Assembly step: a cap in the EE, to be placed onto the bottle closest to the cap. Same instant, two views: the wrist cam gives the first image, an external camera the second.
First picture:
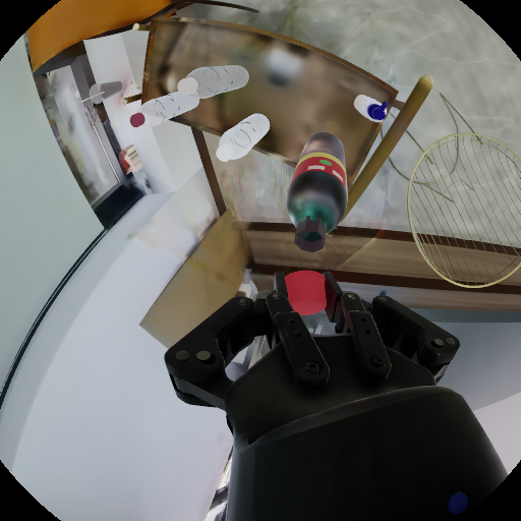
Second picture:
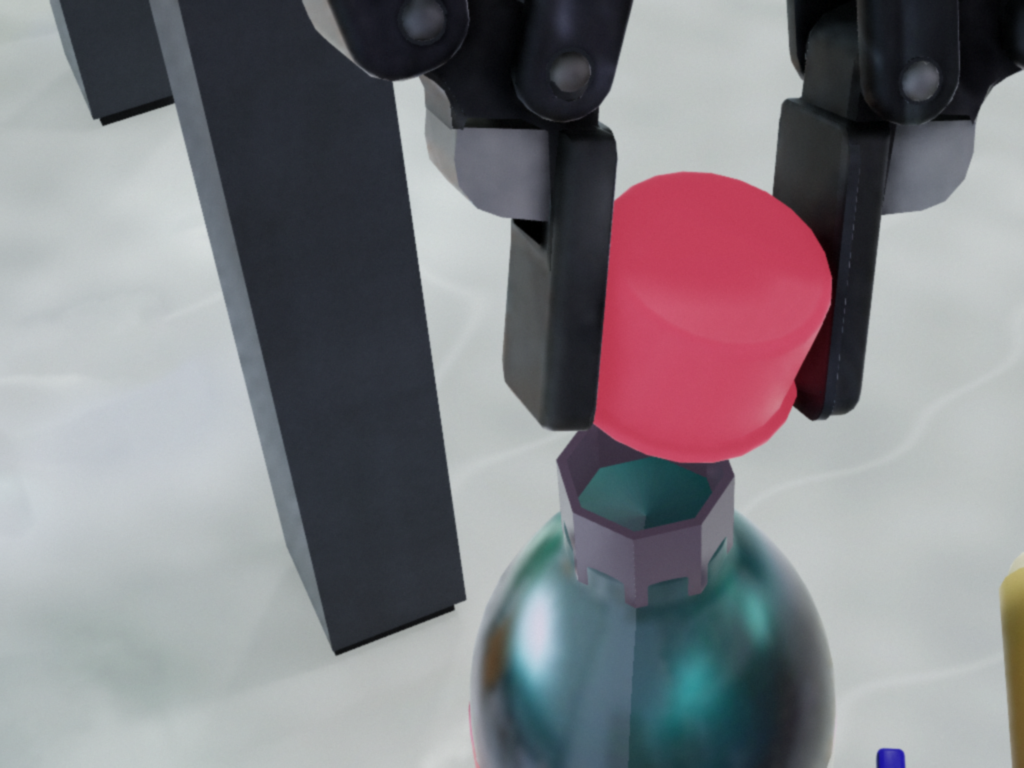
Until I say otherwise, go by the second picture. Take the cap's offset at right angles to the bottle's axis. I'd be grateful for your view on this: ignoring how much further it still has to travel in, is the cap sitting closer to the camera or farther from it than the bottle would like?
closer

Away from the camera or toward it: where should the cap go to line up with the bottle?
Away from it

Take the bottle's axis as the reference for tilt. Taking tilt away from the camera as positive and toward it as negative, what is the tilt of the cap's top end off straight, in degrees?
-3°

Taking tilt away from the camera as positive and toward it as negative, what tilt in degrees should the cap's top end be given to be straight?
+3°

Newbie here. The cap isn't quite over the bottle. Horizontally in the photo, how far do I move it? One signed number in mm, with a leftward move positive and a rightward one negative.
+4 mm

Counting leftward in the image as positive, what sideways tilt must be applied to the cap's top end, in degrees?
15°

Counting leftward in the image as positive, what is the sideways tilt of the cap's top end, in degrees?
-15°

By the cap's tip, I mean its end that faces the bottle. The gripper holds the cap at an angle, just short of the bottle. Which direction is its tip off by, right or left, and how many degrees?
Left, 15 degrees
